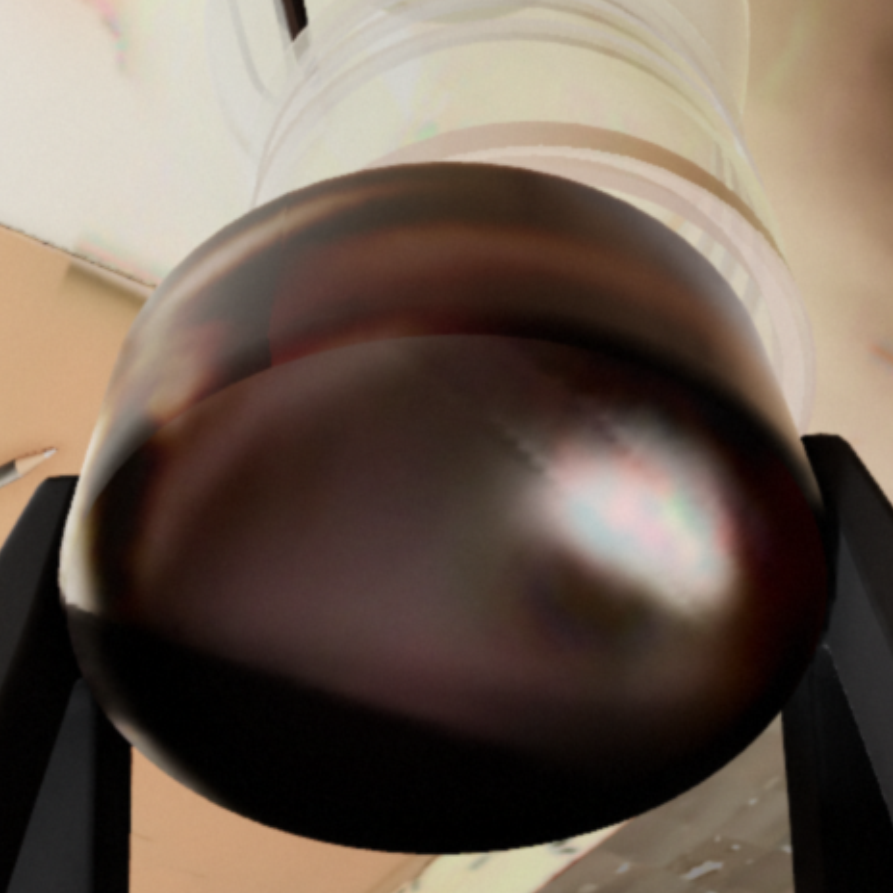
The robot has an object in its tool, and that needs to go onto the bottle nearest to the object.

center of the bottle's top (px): (528, 419)
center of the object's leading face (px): (442, 462)
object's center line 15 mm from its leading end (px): (446, 600)
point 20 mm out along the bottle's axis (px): (548, 610)
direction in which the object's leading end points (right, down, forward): [0.07, -0.65, 0.75]
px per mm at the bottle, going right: 12.8
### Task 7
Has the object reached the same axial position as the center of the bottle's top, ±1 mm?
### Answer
yes
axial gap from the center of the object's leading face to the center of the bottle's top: 0.4 mm
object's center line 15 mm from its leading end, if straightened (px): (444, 600)
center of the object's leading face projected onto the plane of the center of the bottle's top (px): (442, 459)
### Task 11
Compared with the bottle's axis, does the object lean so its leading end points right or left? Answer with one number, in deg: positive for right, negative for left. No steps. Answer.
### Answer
-1
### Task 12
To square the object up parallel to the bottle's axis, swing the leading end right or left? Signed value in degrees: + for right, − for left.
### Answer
1
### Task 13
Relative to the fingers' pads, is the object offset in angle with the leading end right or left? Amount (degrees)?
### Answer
0°
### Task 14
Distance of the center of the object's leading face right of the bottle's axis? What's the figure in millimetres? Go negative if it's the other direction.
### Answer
-7.0
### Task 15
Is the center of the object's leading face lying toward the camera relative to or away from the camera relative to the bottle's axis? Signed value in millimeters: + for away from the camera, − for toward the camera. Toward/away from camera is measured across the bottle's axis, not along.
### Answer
3.4
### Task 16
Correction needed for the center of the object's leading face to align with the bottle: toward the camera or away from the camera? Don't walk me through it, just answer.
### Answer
toward
